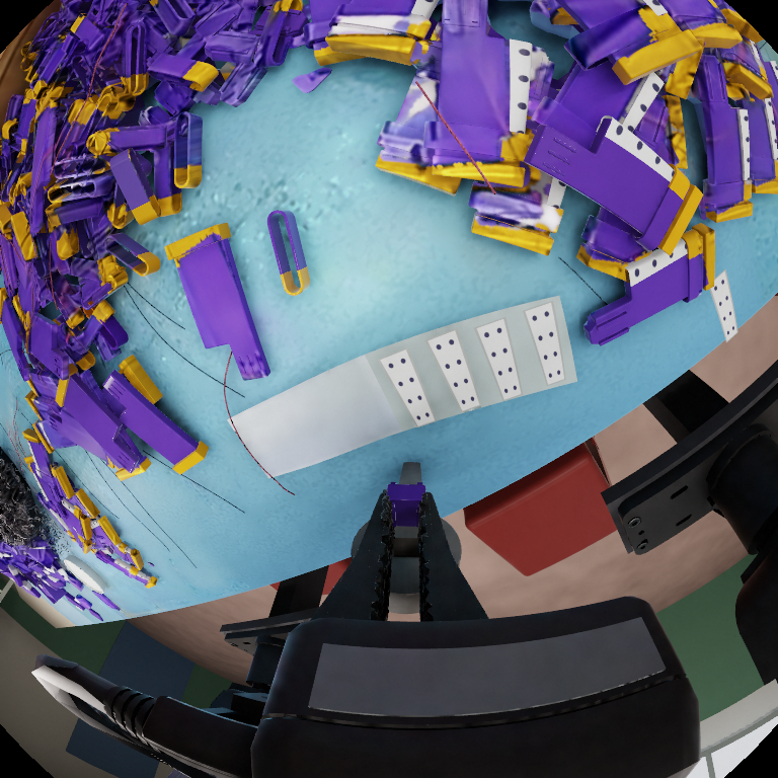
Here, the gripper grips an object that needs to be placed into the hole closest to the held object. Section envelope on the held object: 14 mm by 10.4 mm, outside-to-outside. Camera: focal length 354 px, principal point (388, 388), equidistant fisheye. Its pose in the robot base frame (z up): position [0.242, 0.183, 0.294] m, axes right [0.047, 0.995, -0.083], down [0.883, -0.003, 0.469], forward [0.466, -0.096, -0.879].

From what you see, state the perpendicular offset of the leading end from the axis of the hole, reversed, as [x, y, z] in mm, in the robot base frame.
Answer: [0.0, -0.5, -0.6]
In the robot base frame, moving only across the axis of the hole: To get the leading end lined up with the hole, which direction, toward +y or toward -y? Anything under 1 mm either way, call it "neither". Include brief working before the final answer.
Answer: Move to the right ≈ -0.5 mm, along [0.00, 1.00, -0.07]
Move away from the viewer ≈ 0.6 mm, along [0.00, -0.07, -1.00]
y: -0.5 × 1.0 + 0.6 × -0.07 = -0.5 mm
Answer: neither
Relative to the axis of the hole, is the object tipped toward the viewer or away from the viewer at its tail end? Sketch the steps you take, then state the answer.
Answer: If it were straight, the object would be seen about 41° from end-on
It's seen about 25° from end-on
Its tail end leans 41 - 25 = 16° toward the viewer, so its leading end points away from the viewer
Answer: toward
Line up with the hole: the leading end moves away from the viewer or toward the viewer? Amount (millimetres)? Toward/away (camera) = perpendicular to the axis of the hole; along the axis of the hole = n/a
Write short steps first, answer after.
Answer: Leading end at (406, 519), hole at (406, 547)
Gap along the axis ≈ 20.8 mm
Pushed straight in, it lands at (407, 548)
Its miss has a component of 1.0 px toward the viewer
Scale that way ≈ 1.71 px/mm
Offset = 1.0 / 1.71 = 0.6 mm
Answer: away, 0.6 mm
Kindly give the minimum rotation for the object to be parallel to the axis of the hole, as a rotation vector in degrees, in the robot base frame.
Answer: [0, -16, 1]
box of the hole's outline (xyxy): [388, 537, 422, 557]
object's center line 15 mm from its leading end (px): (406, 503)
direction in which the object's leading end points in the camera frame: [0.05, 0.72, 0.69]
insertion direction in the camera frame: [0.05, 0.88, 0.47]
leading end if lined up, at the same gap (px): (405, 518)
